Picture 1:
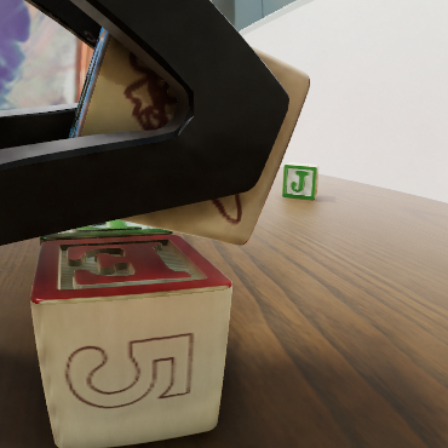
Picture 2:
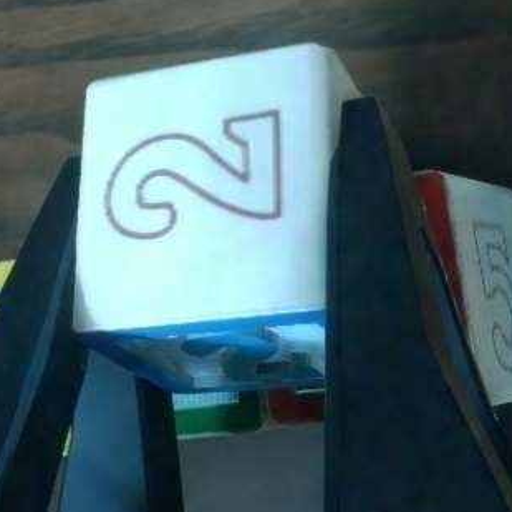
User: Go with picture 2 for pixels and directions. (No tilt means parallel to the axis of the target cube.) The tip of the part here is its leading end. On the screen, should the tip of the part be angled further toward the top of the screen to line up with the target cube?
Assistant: Yes
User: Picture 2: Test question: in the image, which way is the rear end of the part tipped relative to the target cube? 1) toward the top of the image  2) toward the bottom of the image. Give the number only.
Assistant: 1
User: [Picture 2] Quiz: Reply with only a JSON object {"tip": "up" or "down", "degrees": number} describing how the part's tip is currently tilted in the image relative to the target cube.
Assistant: {"tip": "down", "degrees": 17}
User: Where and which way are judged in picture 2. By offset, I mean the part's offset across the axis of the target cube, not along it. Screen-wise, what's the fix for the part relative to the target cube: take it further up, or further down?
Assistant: Take it further down on the screen.
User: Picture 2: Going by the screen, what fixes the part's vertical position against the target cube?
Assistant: Bring it lower
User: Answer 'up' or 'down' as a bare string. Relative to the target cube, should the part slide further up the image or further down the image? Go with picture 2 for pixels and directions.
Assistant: down
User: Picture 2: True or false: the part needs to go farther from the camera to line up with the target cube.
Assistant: False
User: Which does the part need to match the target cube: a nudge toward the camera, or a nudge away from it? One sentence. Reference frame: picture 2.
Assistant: It needs a nudge toward the camera.
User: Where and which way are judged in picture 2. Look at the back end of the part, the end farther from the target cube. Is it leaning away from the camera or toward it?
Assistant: Toward it
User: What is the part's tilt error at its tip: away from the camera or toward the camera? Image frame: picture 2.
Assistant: The tip is off by 9° away from the camera.
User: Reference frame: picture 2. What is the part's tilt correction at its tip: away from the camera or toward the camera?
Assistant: The tip needs 9° toward the camera.
